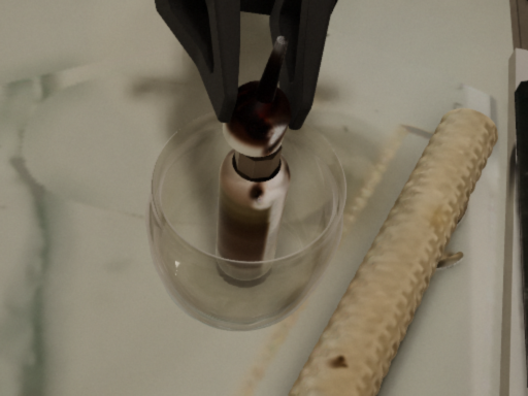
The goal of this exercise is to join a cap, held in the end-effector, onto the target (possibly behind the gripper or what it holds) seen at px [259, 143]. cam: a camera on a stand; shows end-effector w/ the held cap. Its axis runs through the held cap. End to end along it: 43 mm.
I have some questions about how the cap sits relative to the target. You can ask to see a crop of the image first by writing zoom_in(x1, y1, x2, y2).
zoom_in(180, 0, 390, 210)
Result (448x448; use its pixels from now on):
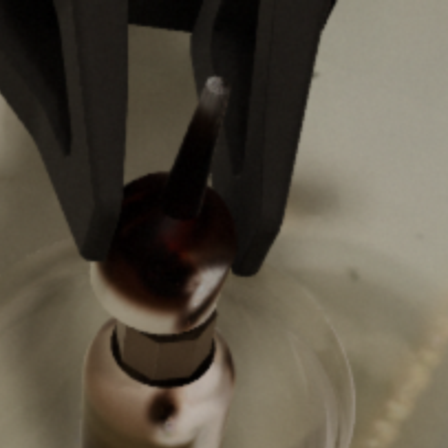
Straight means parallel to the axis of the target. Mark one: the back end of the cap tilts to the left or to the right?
right
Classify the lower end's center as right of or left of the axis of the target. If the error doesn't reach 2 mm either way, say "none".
Left
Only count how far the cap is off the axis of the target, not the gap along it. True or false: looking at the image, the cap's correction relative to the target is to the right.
True
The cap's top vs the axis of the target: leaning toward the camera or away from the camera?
Away
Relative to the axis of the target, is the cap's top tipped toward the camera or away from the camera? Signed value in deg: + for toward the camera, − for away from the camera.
-2
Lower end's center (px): (153, 286)
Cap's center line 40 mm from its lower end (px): (215, 98)
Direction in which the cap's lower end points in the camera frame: [-0.22, 0.54, 0.81]
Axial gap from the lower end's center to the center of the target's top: 4 mm
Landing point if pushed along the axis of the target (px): (150, 303)
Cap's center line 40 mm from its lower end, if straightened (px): (178, 98)
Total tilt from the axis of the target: 7°
